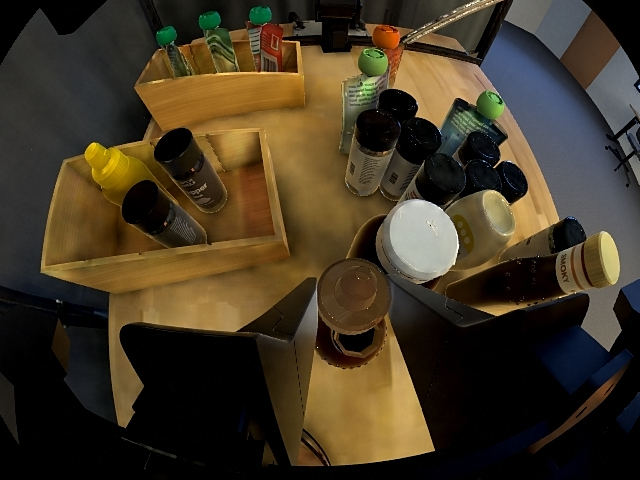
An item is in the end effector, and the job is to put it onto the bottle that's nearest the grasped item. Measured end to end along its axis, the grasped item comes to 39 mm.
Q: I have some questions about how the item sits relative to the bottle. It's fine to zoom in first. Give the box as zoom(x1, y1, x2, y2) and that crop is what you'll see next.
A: zoom(240, 230, 400, 390)
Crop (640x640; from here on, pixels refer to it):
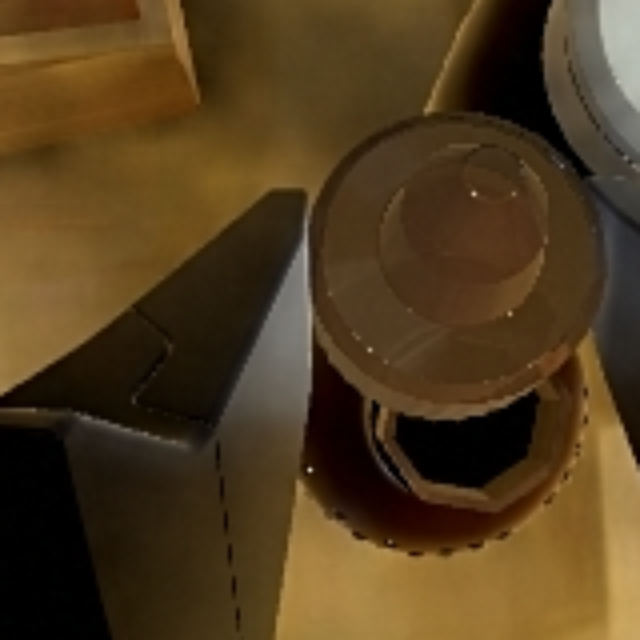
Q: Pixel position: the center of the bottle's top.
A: (479,419)
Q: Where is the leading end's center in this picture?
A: (443,286)
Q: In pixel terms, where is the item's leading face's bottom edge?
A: (447,422)
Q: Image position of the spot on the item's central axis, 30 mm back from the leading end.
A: (478,207)
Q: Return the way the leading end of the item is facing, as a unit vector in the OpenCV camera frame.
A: [0.02, 0.45, 0.89]
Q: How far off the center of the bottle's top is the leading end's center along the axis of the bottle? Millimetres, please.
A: Can't tell exactly when looking along the axis: roughly 15 to 29 mm. A side view would help.
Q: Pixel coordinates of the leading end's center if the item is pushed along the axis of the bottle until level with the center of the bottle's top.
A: (425,296)
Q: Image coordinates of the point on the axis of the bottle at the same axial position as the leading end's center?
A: (504,427)
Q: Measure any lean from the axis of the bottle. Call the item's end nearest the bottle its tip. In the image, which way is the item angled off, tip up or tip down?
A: Tip down
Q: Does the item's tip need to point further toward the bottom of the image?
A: No
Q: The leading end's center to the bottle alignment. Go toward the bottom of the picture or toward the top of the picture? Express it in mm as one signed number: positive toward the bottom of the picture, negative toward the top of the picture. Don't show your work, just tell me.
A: +16.2
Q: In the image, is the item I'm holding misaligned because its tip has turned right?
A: Yes
